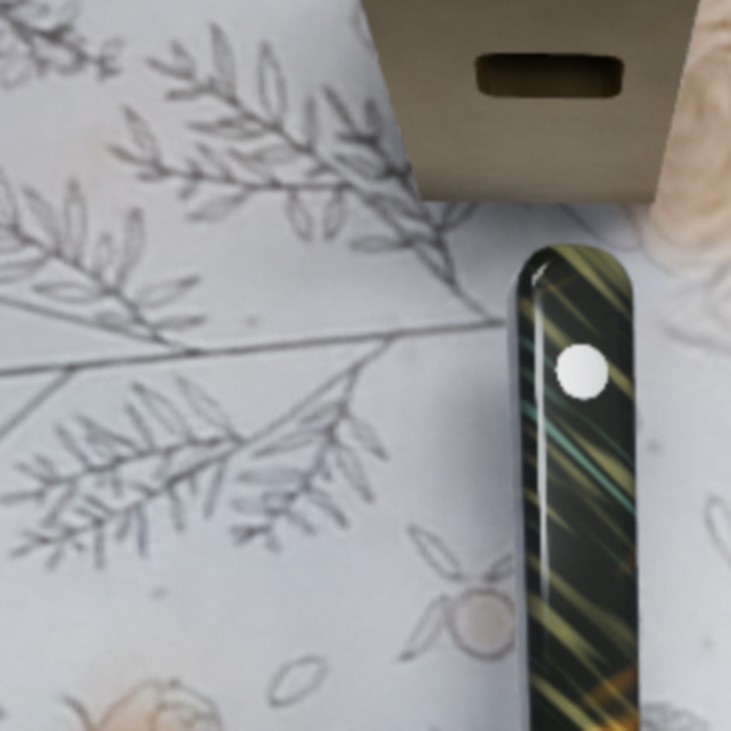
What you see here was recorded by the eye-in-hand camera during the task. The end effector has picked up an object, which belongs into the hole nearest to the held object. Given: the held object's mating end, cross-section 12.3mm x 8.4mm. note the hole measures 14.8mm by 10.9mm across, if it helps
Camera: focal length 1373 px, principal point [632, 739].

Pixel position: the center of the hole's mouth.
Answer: [549, 76]

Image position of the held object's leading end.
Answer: [568, 251]

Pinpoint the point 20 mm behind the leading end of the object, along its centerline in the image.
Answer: [573, 447]

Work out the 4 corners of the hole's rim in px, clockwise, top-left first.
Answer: [472, 52], [625, 54], [620, 99], [478, 97]

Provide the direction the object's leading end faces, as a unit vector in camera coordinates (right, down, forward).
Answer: [-0.02, -1.00, -0.07]

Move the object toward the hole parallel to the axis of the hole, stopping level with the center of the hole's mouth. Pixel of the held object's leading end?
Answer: [566, 83]

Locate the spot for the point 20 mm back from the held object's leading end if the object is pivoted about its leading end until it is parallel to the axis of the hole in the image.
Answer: [570, 447]

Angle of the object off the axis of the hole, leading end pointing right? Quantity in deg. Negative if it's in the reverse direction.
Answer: -1

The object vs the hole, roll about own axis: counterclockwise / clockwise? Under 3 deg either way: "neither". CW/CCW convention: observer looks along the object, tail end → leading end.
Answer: clockwise

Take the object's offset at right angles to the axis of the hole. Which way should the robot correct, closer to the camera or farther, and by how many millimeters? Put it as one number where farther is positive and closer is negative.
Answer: -1.6 mm

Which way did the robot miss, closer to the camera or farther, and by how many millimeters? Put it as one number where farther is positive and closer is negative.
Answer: +1.6 mm

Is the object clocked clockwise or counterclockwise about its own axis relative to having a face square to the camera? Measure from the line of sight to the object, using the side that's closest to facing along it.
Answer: clockwise
